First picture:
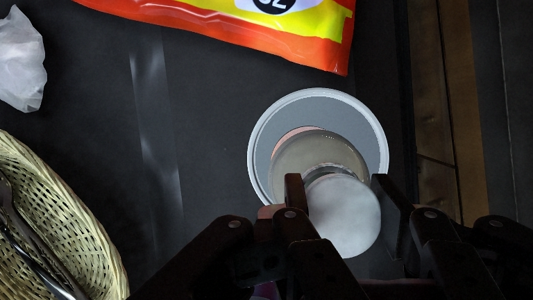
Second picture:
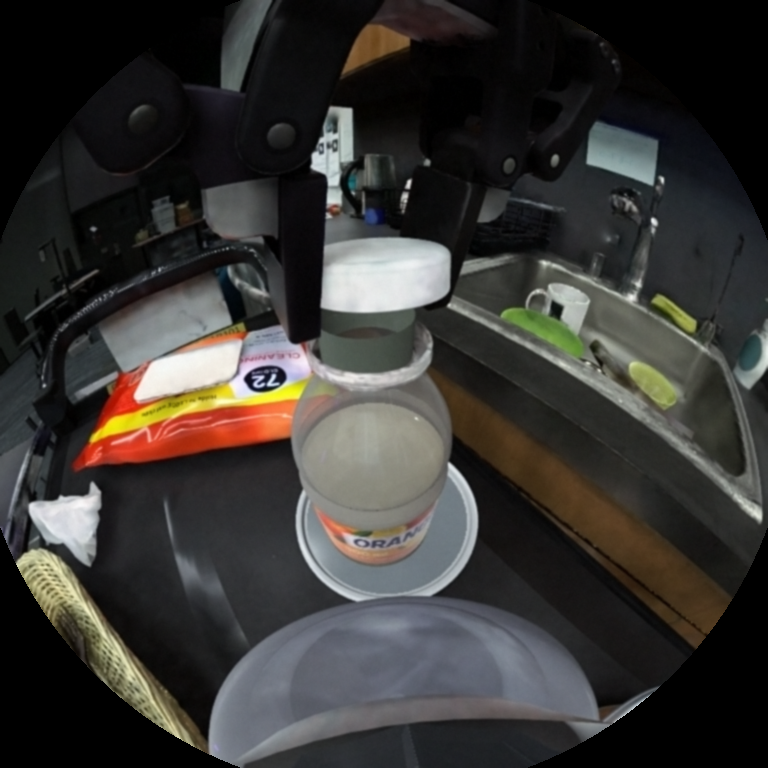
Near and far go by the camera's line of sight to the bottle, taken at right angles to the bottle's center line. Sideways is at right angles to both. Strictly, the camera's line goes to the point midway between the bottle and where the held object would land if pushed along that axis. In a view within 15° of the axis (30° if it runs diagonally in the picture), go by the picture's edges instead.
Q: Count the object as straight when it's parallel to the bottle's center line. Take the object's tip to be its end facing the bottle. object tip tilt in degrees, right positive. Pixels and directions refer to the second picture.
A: 2
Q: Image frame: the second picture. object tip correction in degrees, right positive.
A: -2
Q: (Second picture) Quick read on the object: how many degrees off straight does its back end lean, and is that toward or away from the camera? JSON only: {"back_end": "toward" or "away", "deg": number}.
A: {"back_end": "away", "deg": 3}
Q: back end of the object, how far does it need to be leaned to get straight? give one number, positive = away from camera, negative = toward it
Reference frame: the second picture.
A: -3°
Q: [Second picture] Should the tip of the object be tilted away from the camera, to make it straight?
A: Yes
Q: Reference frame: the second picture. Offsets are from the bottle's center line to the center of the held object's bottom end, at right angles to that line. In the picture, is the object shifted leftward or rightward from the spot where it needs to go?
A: It's shifted rightward.
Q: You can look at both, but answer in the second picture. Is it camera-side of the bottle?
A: Yes.
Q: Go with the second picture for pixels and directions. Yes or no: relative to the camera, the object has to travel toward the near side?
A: No
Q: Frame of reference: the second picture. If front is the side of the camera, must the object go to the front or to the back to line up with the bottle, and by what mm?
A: To the back, 1.5 mm.
